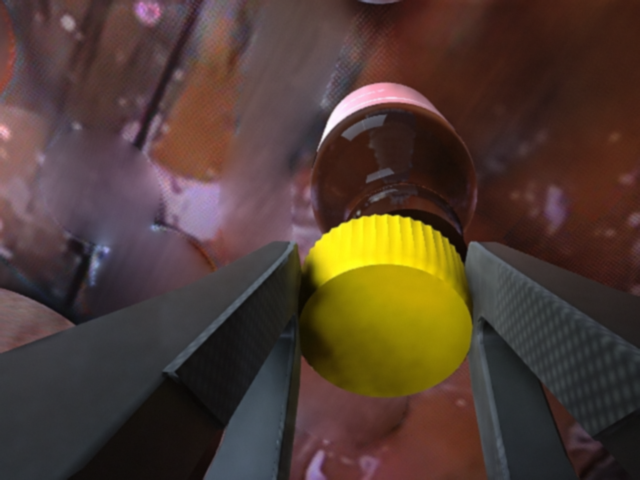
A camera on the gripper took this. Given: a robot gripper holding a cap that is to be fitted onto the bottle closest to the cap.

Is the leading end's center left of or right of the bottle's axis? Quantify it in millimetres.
left, 5.2 mm
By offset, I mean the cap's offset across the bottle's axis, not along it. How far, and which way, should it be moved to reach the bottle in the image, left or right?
5.2 mm right
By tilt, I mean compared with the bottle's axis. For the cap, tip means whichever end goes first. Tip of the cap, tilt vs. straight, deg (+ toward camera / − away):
10°
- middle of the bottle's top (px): (406, 268)
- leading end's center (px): (381, 286)
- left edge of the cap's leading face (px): (300, 295)
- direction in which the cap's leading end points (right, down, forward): [0.07, -0.52, 0.85]
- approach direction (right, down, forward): [0.07, -0.36, 0.93]
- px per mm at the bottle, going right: 5.0
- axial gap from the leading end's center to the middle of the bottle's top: 8.5 mm
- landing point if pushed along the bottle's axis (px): (380, 268)
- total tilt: 10°
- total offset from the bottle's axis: 5.3 mm
